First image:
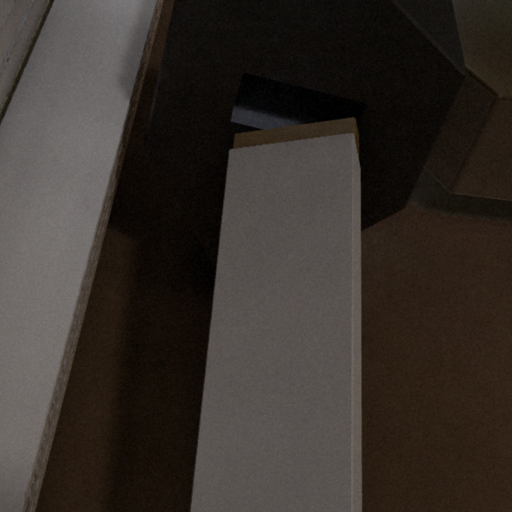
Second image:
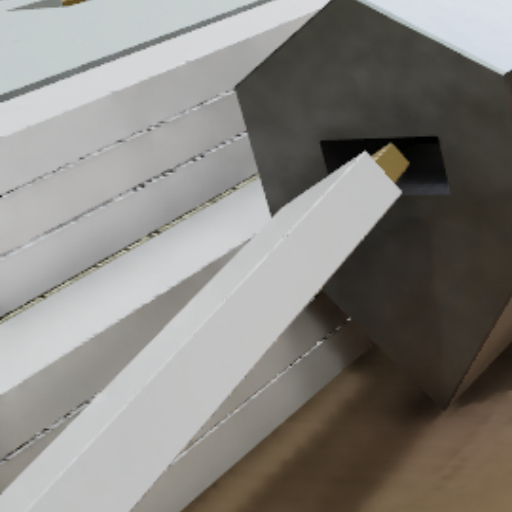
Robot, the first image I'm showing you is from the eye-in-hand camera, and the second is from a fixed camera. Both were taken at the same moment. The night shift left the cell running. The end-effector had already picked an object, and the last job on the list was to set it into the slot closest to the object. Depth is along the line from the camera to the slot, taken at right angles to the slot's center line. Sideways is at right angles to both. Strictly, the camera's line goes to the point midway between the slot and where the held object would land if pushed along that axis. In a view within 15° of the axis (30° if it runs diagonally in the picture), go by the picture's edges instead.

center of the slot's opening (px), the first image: (297, 112)
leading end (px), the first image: (296, 134)
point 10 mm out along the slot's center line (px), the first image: (296, 141)
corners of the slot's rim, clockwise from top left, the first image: (243, 72), (367, 103), (349, 150), (229, 121)
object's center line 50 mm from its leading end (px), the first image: (284, 353)
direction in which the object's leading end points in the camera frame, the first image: [0.09, -0.80, 0.59]
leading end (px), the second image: (358, 181)
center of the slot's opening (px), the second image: (384, 167)
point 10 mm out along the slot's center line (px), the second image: (354, 186)
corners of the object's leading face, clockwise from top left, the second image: (308, 197), (392, 141), (411, 163), (327, 218)
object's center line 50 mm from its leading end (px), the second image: (201, 352)
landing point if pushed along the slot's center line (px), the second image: (382, 165)
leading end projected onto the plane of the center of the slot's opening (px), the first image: (297, 111)

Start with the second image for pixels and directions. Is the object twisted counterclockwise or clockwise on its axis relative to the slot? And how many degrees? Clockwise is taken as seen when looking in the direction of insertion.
counterclockwise, 27 deg

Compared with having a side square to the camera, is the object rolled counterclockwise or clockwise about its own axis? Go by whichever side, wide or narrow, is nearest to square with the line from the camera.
clockwise

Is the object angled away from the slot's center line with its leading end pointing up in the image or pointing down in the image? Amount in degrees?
up, 10 deg

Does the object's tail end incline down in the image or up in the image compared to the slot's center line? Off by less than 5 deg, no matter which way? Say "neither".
down

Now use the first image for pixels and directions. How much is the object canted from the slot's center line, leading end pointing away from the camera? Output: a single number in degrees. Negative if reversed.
-10

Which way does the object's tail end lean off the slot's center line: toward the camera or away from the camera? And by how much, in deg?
away, 10 deg
